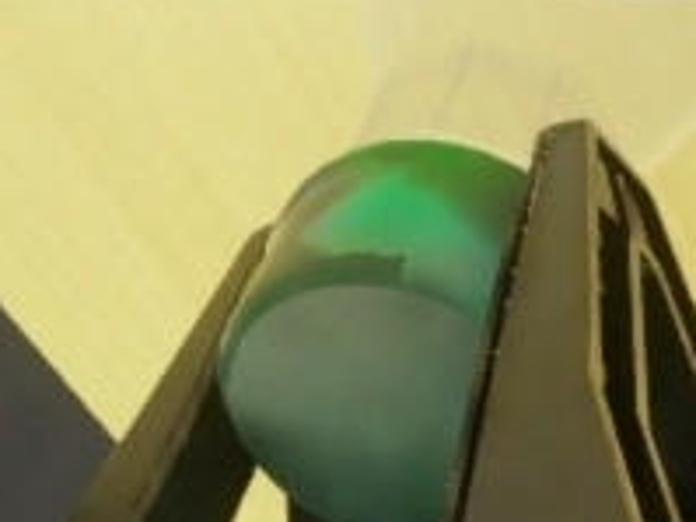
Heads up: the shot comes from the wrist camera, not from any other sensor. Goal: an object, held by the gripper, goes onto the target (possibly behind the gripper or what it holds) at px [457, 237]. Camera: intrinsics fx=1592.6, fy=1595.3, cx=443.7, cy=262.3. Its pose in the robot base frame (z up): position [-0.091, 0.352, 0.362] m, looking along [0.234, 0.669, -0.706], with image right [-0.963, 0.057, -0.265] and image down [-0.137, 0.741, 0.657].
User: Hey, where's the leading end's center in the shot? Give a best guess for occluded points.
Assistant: [438, 292]
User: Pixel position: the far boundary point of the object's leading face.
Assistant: [389, 414]
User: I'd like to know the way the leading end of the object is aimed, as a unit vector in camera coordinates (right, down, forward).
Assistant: [0.22, -0.55, 0.80]
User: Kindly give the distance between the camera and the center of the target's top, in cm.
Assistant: 14.7 cm
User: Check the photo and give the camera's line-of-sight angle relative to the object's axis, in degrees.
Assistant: 37°
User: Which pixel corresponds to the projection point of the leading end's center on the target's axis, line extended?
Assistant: [442, 274]
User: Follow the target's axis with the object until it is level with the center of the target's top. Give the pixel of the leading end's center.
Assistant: [452, 255]
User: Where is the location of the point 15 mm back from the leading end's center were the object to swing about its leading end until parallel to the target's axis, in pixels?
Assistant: [390, 412]
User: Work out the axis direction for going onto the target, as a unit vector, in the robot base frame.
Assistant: [0.00, 0.00, -1.00]
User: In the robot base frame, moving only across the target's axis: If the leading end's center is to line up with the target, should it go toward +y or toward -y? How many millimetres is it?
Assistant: -y, 2 mm
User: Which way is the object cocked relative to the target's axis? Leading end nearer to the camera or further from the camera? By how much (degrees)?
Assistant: Further, 9°
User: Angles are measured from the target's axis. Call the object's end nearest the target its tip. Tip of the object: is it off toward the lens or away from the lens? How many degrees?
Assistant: Away from the lens, 9°
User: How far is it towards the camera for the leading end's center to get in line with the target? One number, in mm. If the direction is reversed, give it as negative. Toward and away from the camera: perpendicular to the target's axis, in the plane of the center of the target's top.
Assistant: 2
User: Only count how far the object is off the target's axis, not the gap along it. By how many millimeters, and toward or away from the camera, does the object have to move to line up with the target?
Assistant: 2 mm toward the camera.
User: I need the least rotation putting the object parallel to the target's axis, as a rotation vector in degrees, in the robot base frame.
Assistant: [-8, 3, 0]
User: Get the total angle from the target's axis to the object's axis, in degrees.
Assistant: 9°
